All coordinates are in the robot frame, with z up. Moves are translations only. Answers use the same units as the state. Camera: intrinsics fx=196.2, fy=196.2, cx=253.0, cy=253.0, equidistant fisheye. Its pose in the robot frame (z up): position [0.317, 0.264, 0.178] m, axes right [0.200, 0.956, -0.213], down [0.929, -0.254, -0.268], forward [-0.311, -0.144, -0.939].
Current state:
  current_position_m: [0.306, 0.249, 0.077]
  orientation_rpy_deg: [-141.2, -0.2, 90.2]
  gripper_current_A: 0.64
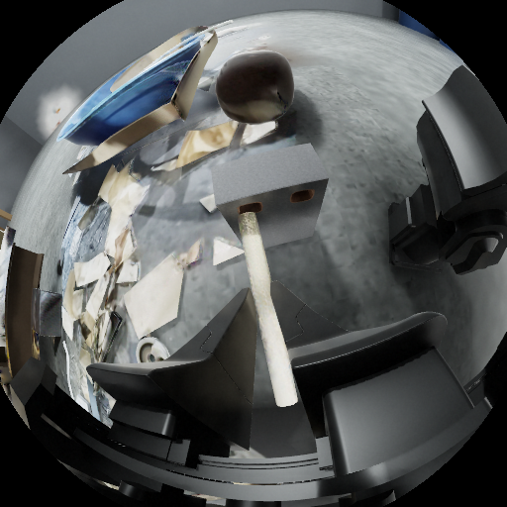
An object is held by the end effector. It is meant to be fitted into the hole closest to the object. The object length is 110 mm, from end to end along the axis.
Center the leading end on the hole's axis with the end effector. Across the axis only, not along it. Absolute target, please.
[0.306, 0.253, 0.081]
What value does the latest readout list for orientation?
[-141.2, -0.2, 90.2]
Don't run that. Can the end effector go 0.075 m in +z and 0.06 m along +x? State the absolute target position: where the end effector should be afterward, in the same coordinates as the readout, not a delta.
[0.366, 0.249, 0.152]
